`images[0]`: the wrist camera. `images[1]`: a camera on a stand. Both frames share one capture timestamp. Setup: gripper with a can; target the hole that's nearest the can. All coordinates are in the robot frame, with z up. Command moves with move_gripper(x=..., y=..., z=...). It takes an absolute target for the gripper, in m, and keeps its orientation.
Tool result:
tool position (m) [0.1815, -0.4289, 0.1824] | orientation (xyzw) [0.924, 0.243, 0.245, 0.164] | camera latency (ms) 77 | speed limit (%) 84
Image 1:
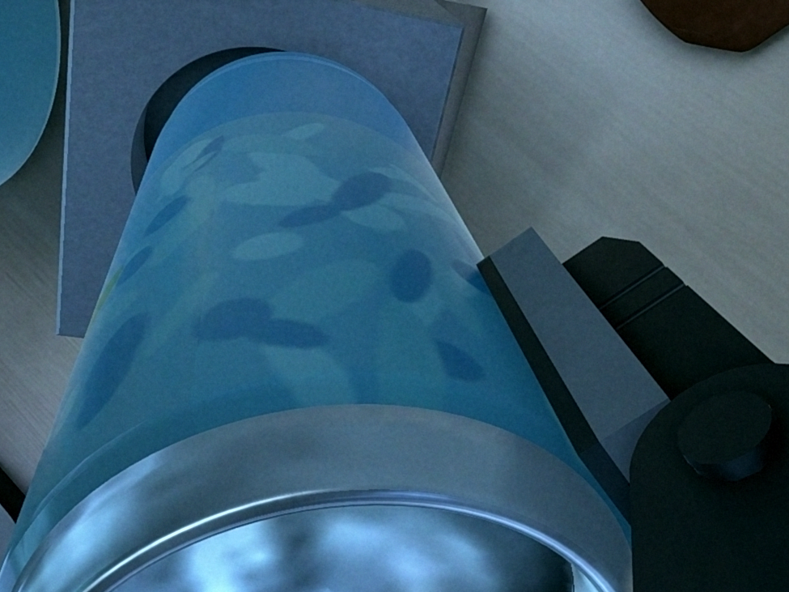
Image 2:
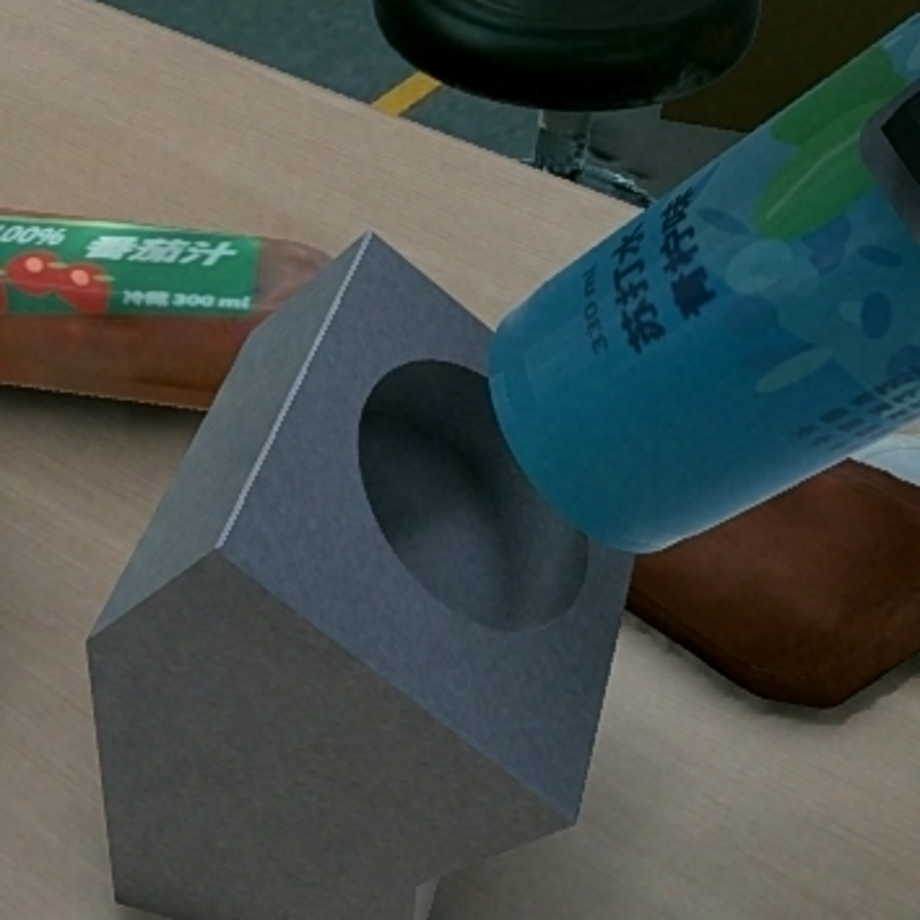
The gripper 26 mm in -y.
move_gripper(x=0.1815, y=-0.4549, z=0.1824)
